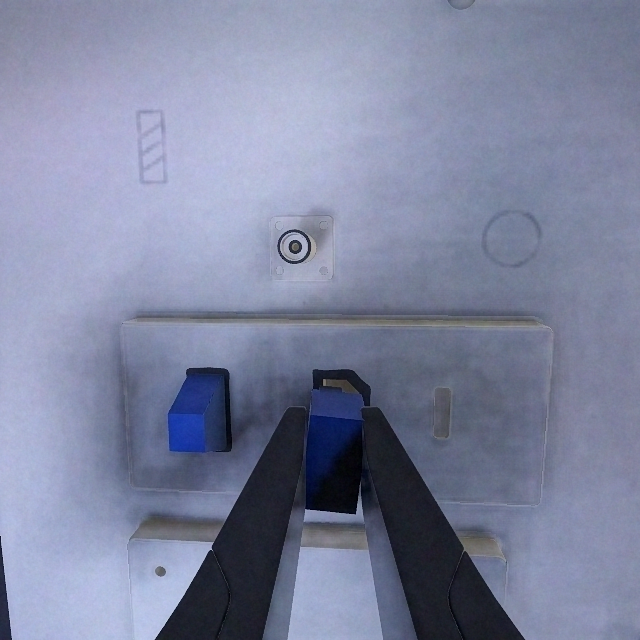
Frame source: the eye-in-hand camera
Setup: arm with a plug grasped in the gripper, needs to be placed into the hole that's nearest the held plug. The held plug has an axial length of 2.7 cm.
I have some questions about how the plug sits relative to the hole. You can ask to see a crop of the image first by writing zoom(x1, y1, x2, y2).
zoom(250, 330, 410, 490)
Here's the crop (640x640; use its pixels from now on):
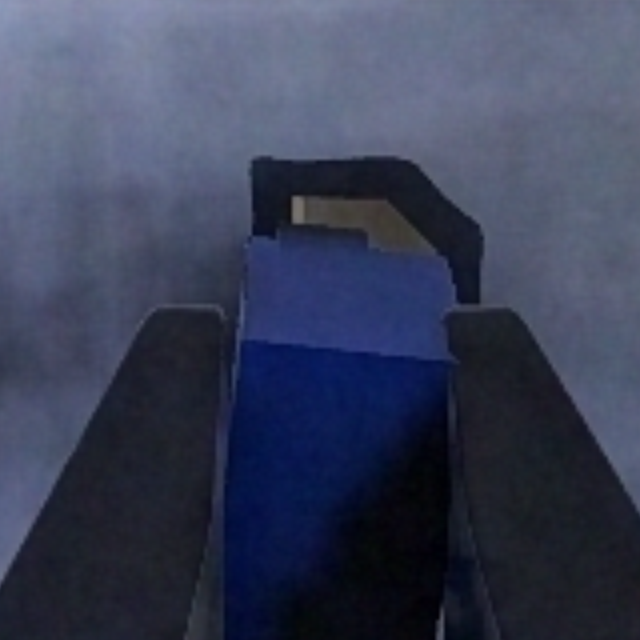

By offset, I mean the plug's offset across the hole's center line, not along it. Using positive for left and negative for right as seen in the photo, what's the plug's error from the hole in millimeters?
+2.3 mm

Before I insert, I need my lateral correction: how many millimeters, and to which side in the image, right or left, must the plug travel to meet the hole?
2.3 mm, right

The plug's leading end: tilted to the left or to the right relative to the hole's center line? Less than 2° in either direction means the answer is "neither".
left

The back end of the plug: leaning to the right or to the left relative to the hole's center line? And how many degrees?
4.4° right

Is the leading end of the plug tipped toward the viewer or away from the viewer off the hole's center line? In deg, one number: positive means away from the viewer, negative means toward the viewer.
-0.9

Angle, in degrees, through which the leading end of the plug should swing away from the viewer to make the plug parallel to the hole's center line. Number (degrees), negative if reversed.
0.9
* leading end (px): (323, 346)
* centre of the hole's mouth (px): (359, 332)
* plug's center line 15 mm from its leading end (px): (328, 443)
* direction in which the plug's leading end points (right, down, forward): [0.01, -0.16, 0.99]
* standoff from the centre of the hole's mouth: 2.8 mm
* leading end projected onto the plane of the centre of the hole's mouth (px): (326, 331)
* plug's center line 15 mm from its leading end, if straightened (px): (309, 437)
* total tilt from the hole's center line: 4.5°
